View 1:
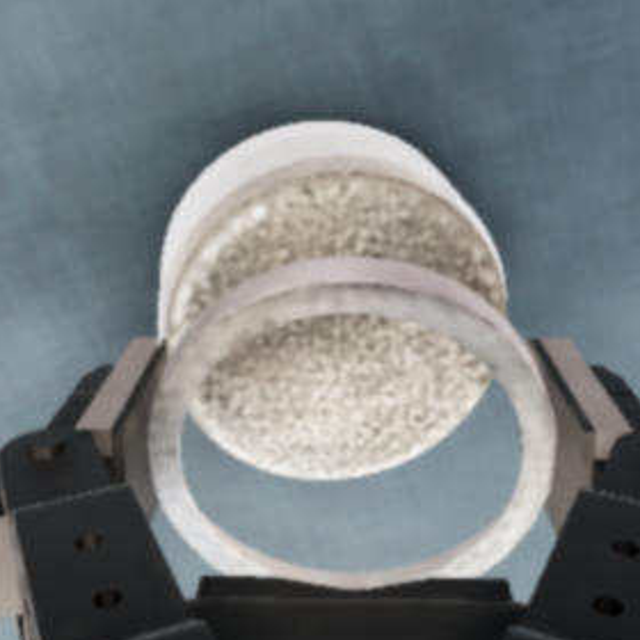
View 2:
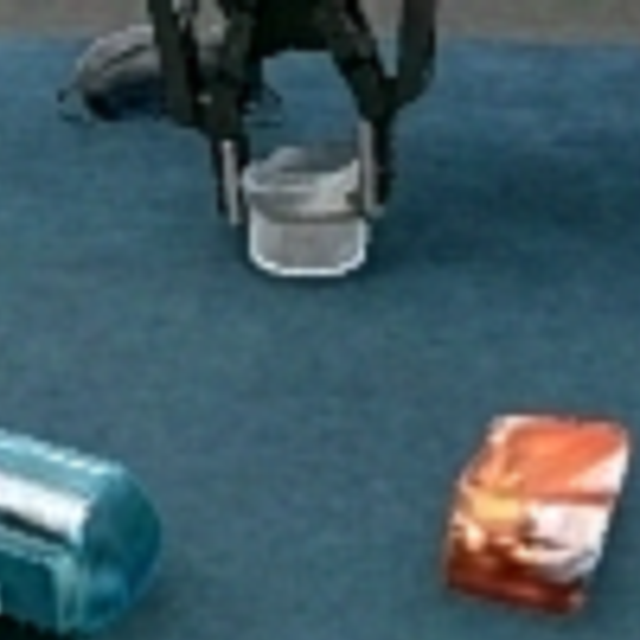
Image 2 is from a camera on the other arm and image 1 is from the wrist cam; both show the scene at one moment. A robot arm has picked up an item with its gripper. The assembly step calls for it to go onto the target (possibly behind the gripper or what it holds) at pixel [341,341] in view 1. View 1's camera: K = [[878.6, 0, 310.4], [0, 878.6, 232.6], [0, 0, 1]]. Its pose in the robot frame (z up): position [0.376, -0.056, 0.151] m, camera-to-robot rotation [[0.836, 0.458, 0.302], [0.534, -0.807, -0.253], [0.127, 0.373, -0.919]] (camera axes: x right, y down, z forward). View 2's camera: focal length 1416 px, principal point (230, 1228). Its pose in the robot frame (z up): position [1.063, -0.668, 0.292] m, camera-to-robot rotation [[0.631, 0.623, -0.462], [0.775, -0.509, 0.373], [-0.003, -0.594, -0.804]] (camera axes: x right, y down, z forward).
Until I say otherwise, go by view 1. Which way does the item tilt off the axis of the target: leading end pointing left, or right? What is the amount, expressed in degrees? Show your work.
Leading end at (349, 431)
10 mm back along its center line: (350, 472)
If it were straight, that would be at (360, 469)
The difference has a component of 11.1 px left
At about 6.69 px/mm, that's 11.1 / 6.69 = 1.7 mm
Its rear end leans asin(1.7 / 10) = 10° that way, so its leading end points right
Final answer: right, 10°
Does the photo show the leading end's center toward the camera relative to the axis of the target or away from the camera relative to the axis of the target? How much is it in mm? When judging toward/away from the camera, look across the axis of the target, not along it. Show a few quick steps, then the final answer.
View 1: leading end at (349, 431), target at (341, 341)
View 2: leading end at (304, 184), target at (310, 190)
Let g be the gap along the axis, d the offset away from view 1's camera, and s the offset to the right in view 1
s ≈ -3.0 mm
In view 1 it looks 13.9 mm out along the axis: 0.51 g + 0.86 d + 0.02 s = 13.9
In view 2 it looks 2.7 mm out along the axis: 0.95 g - 0.3 d = 2.7
Solving: g = 6.7 mm, d = 12.3 mm
Final answer: away, 12.3 mm
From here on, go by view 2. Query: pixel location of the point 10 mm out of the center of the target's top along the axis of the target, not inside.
(311, 167)
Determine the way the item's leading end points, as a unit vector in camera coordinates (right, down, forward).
[0.17, 0.59, 0.79]
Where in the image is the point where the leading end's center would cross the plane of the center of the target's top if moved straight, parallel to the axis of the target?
(304, 199)
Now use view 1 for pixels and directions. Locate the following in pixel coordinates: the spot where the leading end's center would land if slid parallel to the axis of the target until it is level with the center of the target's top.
(343, 408)
